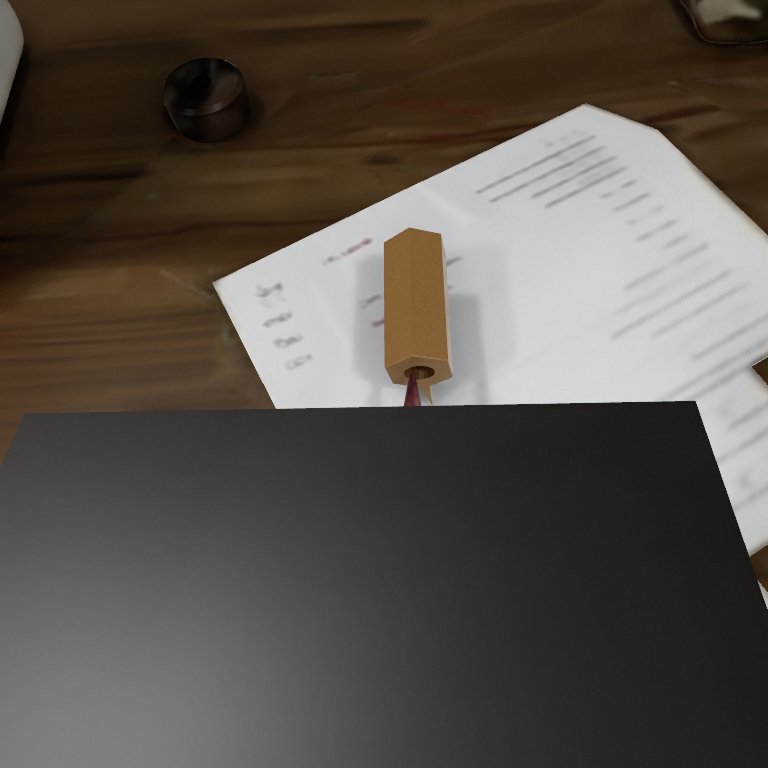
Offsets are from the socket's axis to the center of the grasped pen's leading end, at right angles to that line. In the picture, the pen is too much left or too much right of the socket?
Too much left
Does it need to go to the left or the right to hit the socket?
right
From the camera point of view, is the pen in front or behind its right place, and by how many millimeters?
In front, 4 mm
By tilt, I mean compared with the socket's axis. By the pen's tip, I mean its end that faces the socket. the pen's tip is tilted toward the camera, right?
no
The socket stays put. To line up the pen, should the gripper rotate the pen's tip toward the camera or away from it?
Rotate the tip 4.8° toward the camera.
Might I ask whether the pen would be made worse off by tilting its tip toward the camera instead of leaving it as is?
No
